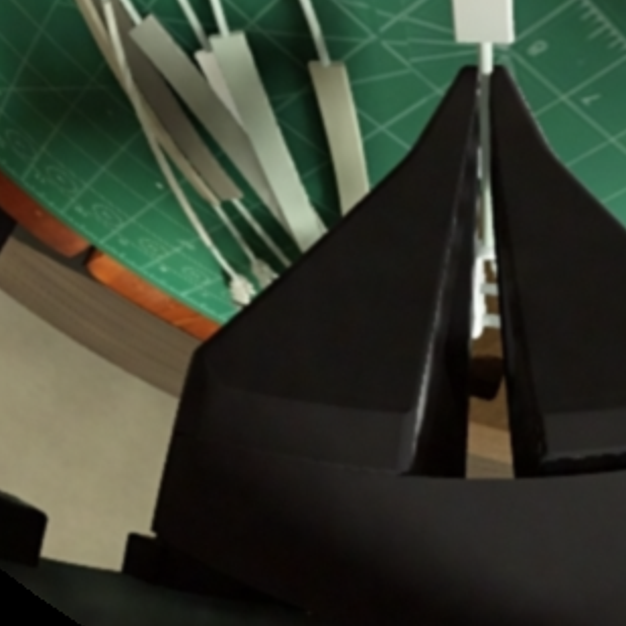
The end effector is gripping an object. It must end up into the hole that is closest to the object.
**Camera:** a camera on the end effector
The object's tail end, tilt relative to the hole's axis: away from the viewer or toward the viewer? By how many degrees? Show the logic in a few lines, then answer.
Leading end at (495, 330)
50 mm back along its center line: (480, 183)
If it were straight, that would be at (481, 222)
The difference has a component of 41.7 px away from the viewer
At about 4.13 px/mm, that's 41.7 / 4.13 = 10.1 mm
Its tail end leans asin(10.1 / 50) = 12° that way, so its leading end points toward the viewer
So: away, 12°
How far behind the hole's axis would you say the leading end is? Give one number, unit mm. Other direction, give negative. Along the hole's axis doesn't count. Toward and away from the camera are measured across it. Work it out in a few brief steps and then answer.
Leading end at (495, 330), hole at (478, 374)
Gap along the axis ≈ 16.9 mm
Pushed straight in, it lands at (498, 354)
Its miss has a component of 17.7 px away from the viewer
Scale that way ≈ 3.25 px/mm
Offset = 17.7 / 3.25 = 5.4 mm
So: 5.4
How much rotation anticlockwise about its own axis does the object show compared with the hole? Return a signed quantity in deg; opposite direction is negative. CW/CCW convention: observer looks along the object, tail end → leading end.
7
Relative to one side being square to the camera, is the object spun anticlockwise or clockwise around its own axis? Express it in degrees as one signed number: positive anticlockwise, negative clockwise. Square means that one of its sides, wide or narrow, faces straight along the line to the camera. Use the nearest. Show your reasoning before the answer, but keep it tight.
Across its leading end, its midline runs from (474, 327) to (515, 333)
Square to the camera, that would run from (473, 332) to (516, 328)
So it's rolled about 16° clockwise
So: -16
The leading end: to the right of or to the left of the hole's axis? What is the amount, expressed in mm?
right, 6.1 mm
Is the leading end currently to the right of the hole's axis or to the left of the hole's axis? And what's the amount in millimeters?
right, 6.1 mm
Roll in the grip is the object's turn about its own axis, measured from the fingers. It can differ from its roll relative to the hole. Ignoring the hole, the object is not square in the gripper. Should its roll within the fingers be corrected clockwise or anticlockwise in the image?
Anticlockwise
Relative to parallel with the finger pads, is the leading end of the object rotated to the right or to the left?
right
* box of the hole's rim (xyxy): [446, 347, 509, 402]
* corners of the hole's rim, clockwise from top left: (463, 347), (509, 359), (494, 402), (446, 389)
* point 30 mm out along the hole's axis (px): (468, 332)
